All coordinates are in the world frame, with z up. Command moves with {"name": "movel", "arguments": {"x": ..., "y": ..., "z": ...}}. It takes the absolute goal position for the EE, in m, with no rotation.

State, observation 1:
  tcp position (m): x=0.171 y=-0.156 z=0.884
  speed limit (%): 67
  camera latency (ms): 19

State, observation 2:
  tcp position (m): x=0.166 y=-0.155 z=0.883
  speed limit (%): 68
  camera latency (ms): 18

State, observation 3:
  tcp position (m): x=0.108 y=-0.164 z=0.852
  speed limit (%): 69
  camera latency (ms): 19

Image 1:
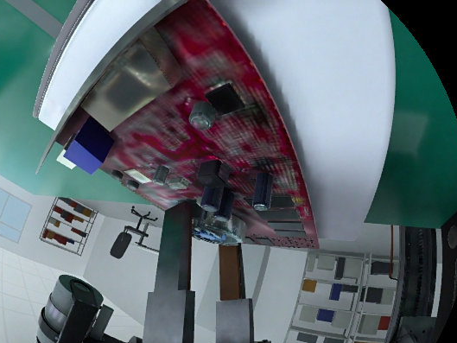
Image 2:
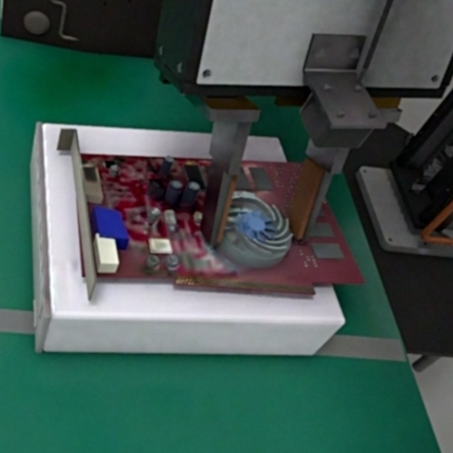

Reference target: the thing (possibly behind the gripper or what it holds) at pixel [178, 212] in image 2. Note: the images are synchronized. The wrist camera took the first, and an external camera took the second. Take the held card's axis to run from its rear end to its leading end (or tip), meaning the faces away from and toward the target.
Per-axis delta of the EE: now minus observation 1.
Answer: x=-0.063 y=-0.008 z=-0.032

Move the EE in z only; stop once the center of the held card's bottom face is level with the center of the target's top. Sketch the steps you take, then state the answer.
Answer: Now at x=0.108 y=-0.164 z=0.852
Move by x=0.000 y=0.000 z=-0.006
x: 0.108 + 0.000 = 0.108
y: -0.164 + 0.000 = -0.164
z: 0.852 - 0.006 = 0.846
Answer: {"name": "movel", "arguments": {"x": 0.108, "y": -0.164, "z": 0.846}}

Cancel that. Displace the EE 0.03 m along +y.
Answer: {"name": "movel", "arguments": {"x": 0.108, "y": -0.134, "z": 0.852}}
